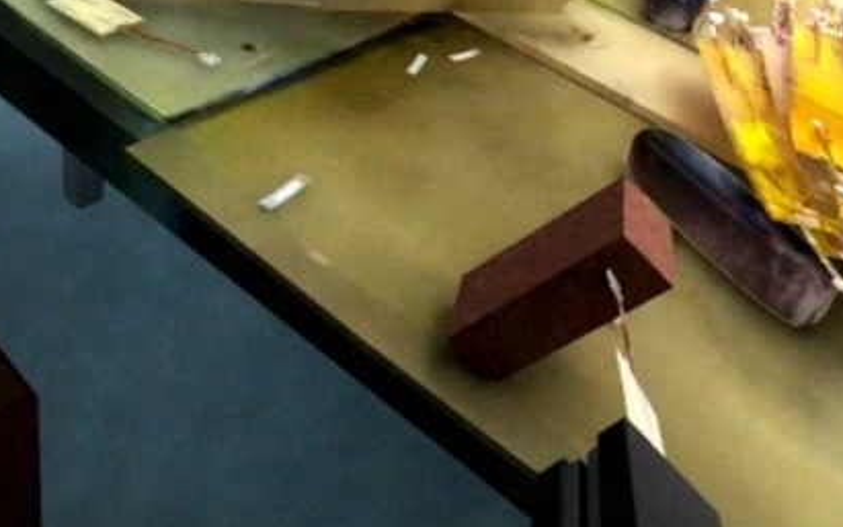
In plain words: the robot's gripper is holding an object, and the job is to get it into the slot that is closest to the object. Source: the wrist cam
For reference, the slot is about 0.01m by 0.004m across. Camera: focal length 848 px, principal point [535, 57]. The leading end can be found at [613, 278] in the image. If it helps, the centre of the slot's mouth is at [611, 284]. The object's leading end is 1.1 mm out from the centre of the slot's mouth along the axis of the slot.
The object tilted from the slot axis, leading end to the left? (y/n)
yes
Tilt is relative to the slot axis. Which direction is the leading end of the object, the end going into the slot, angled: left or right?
left
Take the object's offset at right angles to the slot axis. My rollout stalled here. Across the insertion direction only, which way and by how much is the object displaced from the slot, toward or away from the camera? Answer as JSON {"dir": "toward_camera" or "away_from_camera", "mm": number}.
{"dir": "toward_camera", "mm": 2.9}
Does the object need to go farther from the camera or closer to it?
Farther from the camera, by 2.9 mm.
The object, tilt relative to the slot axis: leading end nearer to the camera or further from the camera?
further
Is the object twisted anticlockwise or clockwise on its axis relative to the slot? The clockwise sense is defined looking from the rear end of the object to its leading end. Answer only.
clockwise
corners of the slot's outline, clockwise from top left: [594, 276], [605, 269], [628, 292], [616, 298]
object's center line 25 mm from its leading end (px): [625, 338]
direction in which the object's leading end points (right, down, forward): [-0.03, -0.35, 0.94]
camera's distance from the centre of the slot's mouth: 24.8 cm
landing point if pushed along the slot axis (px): [613, 276]
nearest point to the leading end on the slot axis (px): [611, 286]
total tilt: 10 degrees
